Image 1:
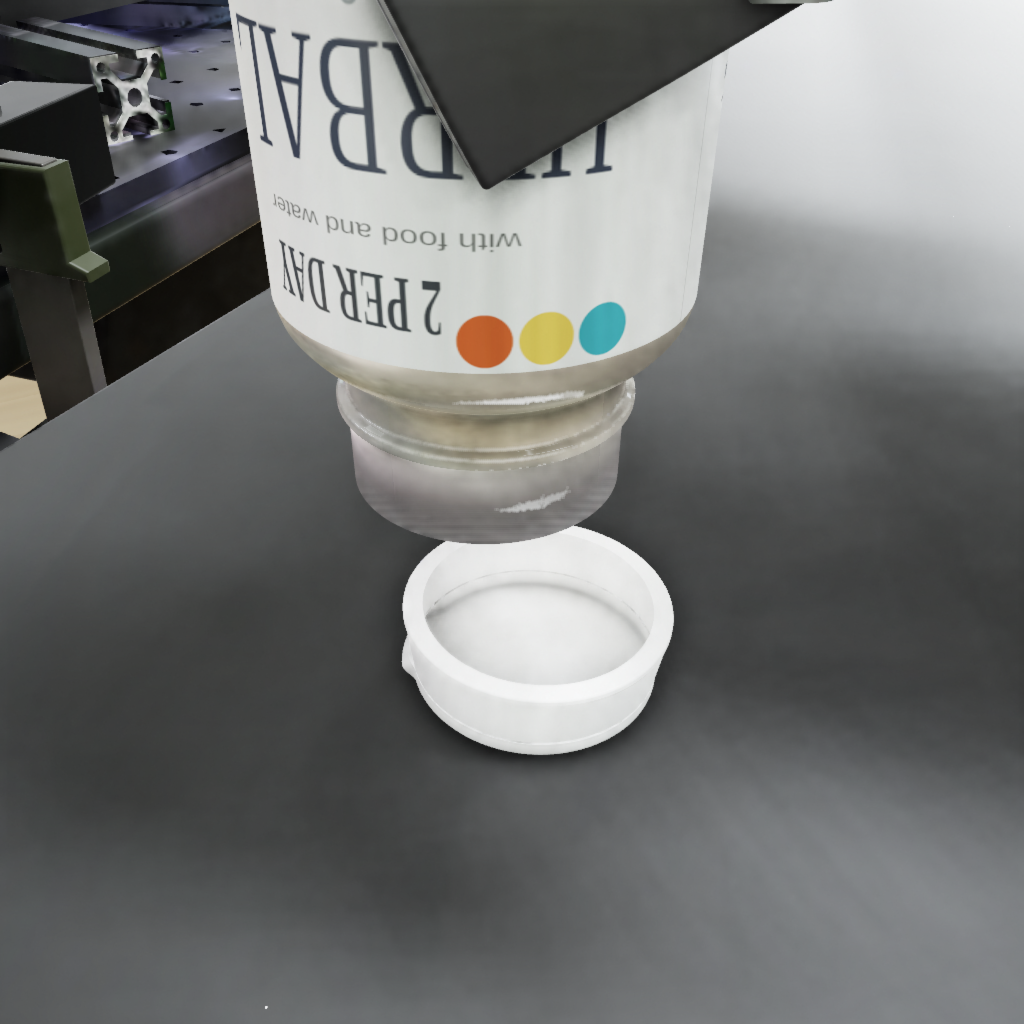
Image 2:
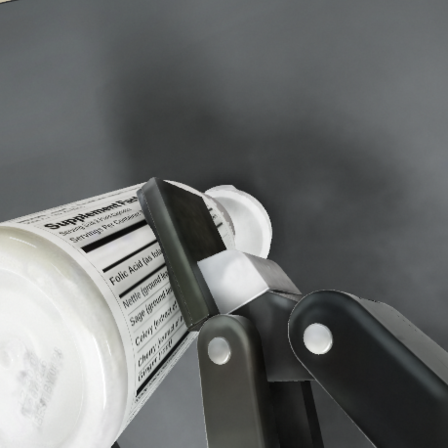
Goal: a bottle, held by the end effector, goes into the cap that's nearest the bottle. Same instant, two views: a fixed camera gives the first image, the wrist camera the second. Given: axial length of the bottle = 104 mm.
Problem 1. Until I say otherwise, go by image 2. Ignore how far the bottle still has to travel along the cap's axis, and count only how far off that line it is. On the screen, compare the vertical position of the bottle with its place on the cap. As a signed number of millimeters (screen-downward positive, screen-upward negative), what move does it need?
+6.7 mm
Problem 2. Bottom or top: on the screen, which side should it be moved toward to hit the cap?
bottom
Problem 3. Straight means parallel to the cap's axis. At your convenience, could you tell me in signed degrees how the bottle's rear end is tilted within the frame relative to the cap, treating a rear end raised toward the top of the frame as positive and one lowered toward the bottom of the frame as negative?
+2°
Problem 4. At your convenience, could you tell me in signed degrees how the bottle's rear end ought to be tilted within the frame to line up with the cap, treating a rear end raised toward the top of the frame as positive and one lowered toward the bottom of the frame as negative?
-2°
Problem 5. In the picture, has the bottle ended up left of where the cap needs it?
Yes
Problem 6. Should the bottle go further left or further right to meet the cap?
right
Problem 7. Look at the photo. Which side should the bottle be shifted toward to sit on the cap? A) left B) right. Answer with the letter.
B
